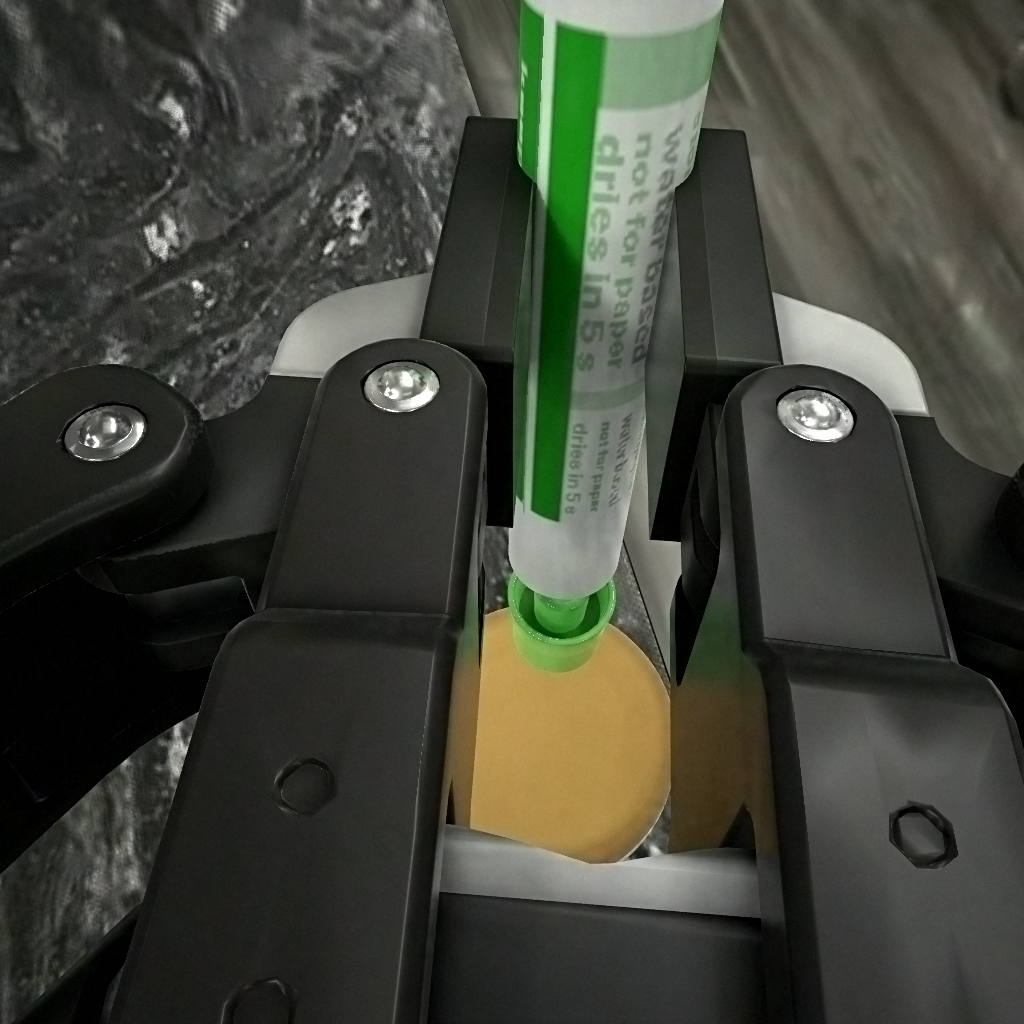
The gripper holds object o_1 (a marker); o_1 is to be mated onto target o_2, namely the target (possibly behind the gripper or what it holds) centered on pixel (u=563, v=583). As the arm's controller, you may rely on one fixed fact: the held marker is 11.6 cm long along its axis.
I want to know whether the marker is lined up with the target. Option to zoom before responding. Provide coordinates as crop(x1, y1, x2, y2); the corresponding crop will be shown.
crop(430, 410, 680, 660)
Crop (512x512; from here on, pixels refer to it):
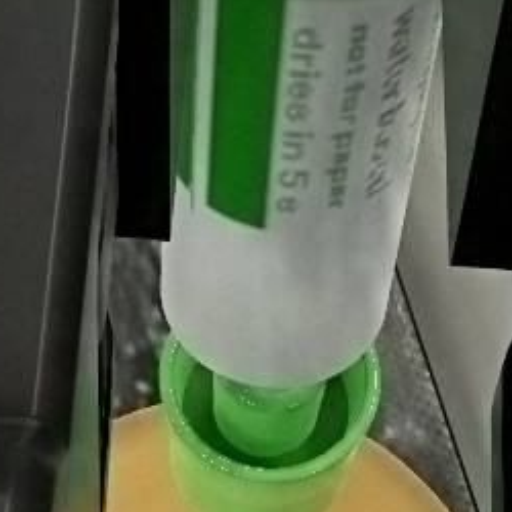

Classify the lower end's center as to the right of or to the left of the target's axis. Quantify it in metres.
0.000 m

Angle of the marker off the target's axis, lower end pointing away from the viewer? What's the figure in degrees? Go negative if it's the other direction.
-14

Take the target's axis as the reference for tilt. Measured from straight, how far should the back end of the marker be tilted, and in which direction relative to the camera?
14°, toward the camera

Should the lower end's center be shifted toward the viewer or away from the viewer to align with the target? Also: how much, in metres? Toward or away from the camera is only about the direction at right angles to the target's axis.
0.000 m

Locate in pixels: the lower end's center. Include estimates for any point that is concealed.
[273, 297]

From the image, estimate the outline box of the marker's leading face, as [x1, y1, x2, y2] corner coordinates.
[160, 209, 384, 392]

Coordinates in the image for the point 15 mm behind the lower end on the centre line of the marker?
[286, 170]

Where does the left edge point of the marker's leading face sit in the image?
[161, 284]

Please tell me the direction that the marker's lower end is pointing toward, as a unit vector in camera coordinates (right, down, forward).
[-0.02, 0.62, 0.78]

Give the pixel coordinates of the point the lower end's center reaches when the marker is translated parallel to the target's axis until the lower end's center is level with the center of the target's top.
[266, 355]
